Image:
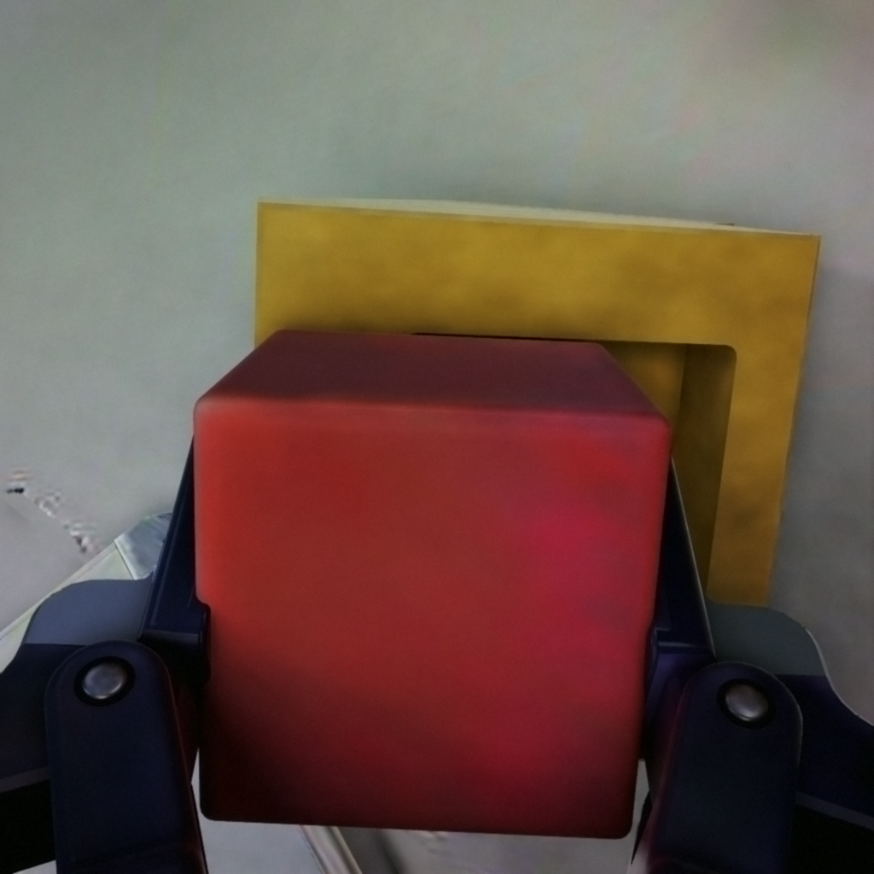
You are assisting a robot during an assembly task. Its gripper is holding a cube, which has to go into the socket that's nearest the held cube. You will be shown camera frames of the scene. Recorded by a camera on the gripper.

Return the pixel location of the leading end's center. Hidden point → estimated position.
(432,494)
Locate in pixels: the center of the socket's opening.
(560,505)
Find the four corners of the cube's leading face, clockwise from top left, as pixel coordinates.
(272,327), (605,342), (580,649), (271,635)
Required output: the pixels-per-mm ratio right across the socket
5.8
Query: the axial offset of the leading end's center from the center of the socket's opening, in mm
7.0 mm
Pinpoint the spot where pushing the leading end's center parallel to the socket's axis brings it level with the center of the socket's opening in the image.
(425,481)
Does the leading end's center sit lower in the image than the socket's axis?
No
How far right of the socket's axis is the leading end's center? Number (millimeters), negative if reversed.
-22.6
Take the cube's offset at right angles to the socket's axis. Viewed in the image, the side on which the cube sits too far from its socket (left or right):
Left
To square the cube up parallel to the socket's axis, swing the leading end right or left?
Left
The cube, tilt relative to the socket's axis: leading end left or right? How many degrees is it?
Right, 10°
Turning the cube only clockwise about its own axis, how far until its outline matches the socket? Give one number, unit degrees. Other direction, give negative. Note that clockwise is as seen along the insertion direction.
1
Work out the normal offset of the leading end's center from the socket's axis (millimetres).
23.2 mm
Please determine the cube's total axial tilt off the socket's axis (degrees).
10°
